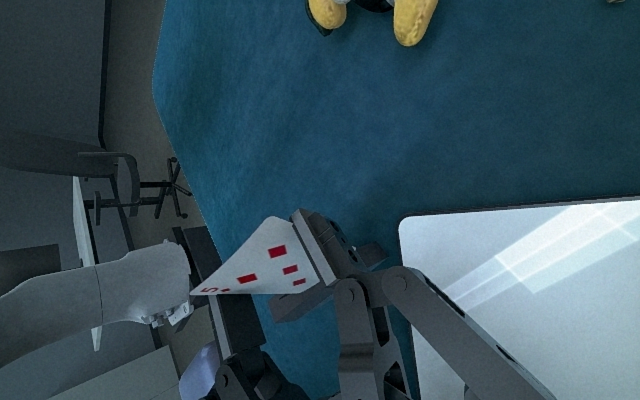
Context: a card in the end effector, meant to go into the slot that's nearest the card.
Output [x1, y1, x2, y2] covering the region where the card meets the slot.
[180, 130, 450, 400]
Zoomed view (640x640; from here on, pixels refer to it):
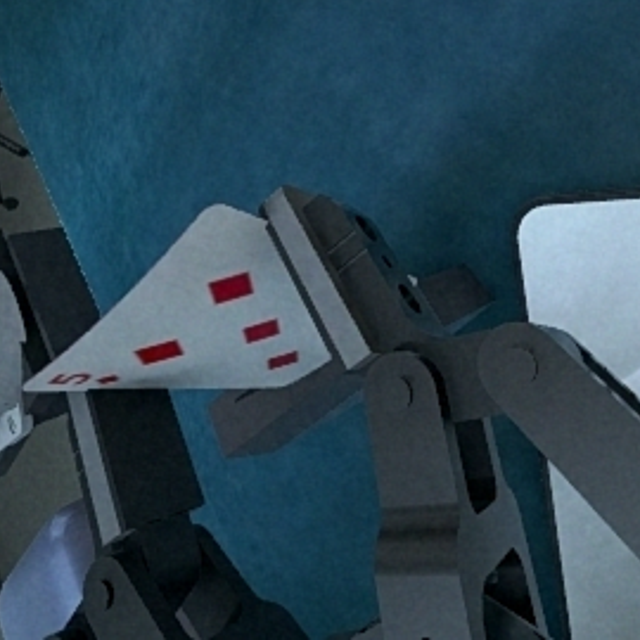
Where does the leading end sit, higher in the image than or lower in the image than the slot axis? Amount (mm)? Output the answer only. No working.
Higher, 7.3 mm
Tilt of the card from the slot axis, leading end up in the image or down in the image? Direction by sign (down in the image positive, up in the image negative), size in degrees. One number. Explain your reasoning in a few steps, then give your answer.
Leading end at [350, 339]
50 mm back along its center line: [242, 324]
If it were straight, that would be at [243, 322]
The difference has a component of 1.6 px down in the image
At about 4.58 px/mm, that's 1.6 / 4.58 = 0.3 mm
Its tail end leans asin(0.3 / 50) = 0° that way
Answer: 0
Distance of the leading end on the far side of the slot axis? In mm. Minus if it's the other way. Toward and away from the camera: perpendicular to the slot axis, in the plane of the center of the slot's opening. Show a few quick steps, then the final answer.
Leading end at [350, 339], slot at [297, 358]
Gap along the axis ≈ 6.9 mm
Pushed straight in, it lands at [362, 341]
Its miss has a component of 62.5 px toward the camera
Scale that way ≈ 2.72 px/mm
Offset = 62.5 / 2.72 = 23.0 mm
Answer: -23.0
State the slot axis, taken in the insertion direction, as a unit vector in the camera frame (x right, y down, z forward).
[0.51, 0.31, 0.80]
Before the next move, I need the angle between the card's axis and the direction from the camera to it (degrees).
30°
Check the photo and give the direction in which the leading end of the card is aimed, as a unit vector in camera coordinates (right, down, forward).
[0.52, 0.31, 0.80]
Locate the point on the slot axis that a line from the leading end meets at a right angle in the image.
[284, 356]
